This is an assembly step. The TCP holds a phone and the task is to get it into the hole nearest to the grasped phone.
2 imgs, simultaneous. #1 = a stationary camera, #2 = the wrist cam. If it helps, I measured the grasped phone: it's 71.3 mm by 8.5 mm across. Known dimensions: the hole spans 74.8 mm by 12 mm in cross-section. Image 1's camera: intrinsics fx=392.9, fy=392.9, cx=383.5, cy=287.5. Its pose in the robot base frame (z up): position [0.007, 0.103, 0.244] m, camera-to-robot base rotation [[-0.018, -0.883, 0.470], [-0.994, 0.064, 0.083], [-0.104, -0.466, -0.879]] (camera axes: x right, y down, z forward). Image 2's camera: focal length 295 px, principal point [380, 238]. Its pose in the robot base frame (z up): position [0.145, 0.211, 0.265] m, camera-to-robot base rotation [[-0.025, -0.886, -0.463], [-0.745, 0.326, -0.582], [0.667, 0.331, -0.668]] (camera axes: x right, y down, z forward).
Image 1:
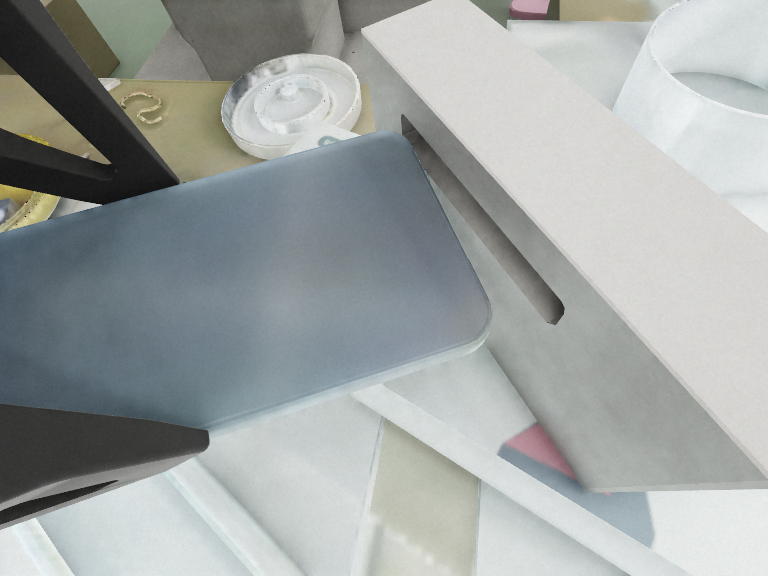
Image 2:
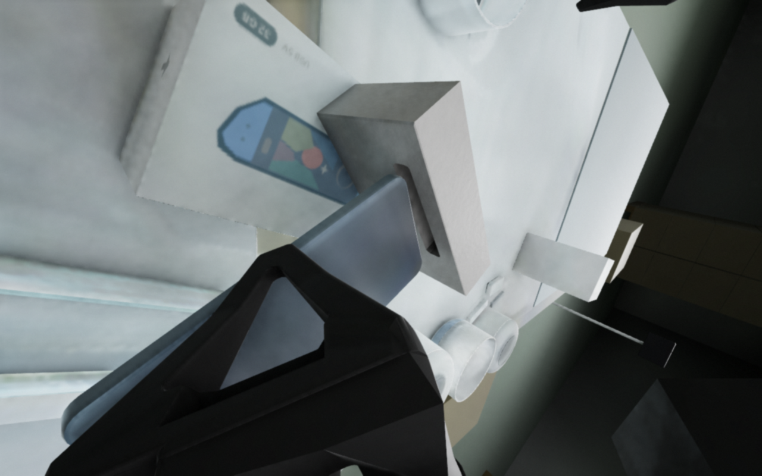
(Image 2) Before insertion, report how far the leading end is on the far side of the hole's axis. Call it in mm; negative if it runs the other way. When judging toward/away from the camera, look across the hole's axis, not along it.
0.3

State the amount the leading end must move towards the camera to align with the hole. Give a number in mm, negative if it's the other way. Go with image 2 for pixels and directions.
0.3

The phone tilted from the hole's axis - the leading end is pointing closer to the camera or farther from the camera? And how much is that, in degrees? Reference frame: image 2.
farther, 8.6 degrees

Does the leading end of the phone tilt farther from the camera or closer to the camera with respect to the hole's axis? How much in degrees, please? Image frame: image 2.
farther, 8.6 degrees

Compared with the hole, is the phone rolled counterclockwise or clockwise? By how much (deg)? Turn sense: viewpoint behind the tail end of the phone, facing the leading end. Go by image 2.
clockwise, 0.8 degrees

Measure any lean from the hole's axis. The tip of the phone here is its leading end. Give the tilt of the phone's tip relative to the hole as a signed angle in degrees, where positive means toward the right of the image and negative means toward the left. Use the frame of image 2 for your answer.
+4.5°
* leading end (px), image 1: [445, 219]
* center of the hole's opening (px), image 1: [467, 207]
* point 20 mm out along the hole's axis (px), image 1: [401, 239]
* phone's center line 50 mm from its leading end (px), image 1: [261, 273]
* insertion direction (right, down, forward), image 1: [0.89, -0.45, 0.13]
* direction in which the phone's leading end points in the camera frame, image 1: [0.95, -0.29, 0.09]
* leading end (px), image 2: [411, 223]
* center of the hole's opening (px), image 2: [419, 216]
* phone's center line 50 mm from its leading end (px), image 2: [349, 278]
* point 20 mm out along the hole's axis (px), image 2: [397, 239]
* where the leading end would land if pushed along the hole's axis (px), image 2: [418, 215]
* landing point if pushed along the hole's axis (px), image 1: [467, 208]
